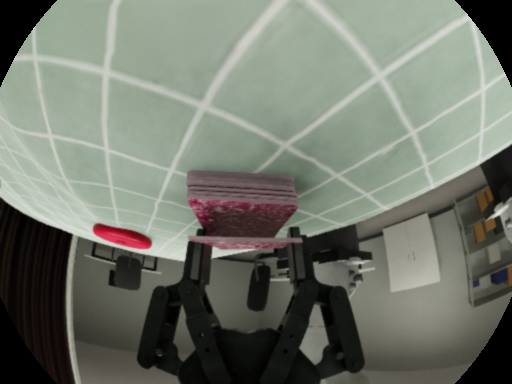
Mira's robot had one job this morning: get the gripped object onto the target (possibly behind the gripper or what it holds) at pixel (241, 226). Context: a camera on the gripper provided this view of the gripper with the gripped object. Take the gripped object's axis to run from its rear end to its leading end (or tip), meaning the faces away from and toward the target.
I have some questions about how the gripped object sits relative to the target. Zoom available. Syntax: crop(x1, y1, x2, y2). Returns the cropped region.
crop(150, 130, 400, 380)
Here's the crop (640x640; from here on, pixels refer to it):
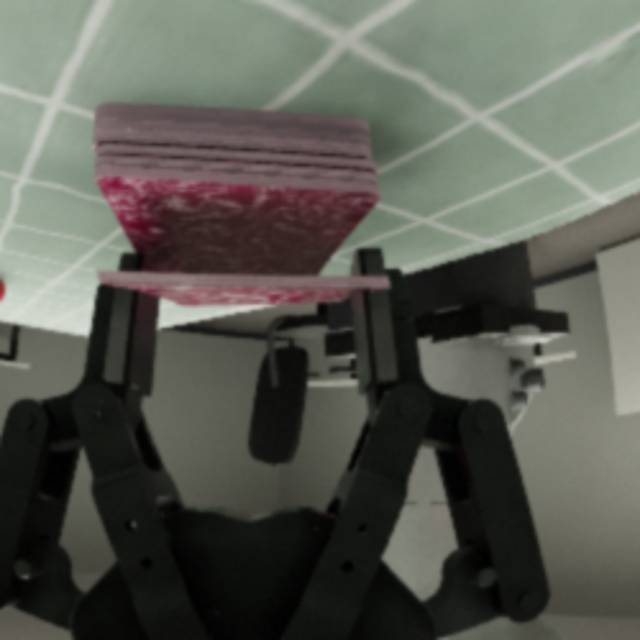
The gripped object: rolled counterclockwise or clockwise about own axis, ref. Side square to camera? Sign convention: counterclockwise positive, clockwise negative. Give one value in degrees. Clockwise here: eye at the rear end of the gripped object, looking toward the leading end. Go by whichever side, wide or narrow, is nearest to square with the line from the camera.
4
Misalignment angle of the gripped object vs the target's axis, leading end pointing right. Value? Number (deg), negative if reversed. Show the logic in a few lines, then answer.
Leading end at (251, 286)
10 mm back along its center line: (252, 322)
If it were straight, that would be at (251, 322)
The difference has a component of 0.8 px right
At about 3.72 px/mm, that's 0.8 / 3.72 = 0.2 mm
Its rear end leans asin(0.2 / 10) = 1° that way, so its leading end points left
=> -1
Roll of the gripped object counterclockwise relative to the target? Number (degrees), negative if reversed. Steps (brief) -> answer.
Across its leading end, its midline runs from (148, 285) to (357, 283)
Matched to the target, that would run from (146, 284) to (355, 285)
So it's rolled about 7° counterclockwise
=> 7
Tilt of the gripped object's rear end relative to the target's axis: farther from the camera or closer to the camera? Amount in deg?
8° farther
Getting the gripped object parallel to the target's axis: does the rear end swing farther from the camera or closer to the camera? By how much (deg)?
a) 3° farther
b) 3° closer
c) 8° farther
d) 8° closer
d
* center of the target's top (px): (233, 248)
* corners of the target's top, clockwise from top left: (88, 173), (387, 186), (311, 285), (148, 279)
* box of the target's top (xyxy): [88, 173, 387, 285]
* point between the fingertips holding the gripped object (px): (252, 273)
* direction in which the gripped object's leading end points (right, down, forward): [-0.01, -0.94, 0.33]
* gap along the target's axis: 9.8 mm
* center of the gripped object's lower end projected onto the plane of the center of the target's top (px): (252, 252)
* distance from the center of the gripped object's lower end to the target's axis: 6.4 mm
